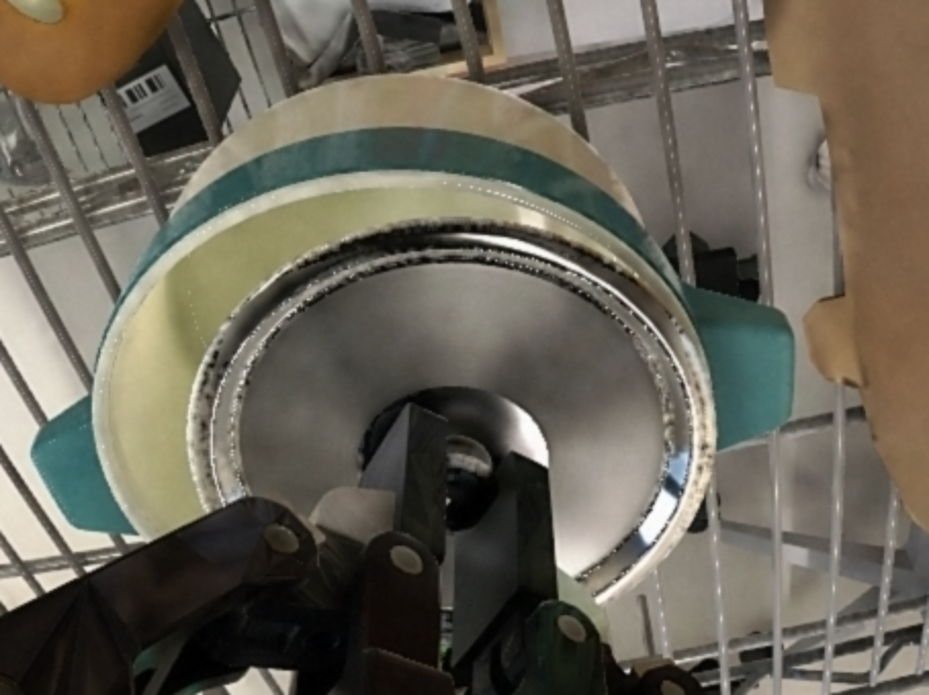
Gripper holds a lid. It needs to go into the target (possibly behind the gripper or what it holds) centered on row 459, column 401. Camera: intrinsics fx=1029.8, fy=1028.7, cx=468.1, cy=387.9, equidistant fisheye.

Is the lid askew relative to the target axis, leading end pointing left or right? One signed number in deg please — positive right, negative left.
1
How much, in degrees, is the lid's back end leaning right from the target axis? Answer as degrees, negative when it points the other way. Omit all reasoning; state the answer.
-1
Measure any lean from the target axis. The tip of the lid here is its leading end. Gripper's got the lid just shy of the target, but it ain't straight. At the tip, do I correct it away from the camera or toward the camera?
Toward
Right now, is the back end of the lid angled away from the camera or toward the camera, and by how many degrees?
Toward the camera, 5 degrees
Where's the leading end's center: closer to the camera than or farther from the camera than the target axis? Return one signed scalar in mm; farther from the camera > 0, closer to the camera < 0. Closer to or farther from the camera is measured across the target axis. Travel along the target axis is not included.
-8.1
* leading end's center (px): (451, 452)
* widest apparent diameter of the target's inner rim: 596 px
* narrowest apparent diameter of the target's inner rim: 454 px
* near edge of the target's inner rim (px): (396, 185)
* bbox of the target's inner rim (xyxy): [103, 188, 697, 642]
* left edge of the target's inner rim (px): (107, 457)
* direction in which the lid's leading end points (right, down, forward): [-0.02, -0.55, 0.84]
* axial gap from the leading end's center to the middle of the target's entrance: 7.1 mm
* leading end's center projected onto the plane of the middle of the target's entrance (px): (451, 428)
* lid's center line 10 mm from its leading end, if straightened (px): (453, 489)
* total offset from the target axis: 12.6 mm
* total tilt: 5°
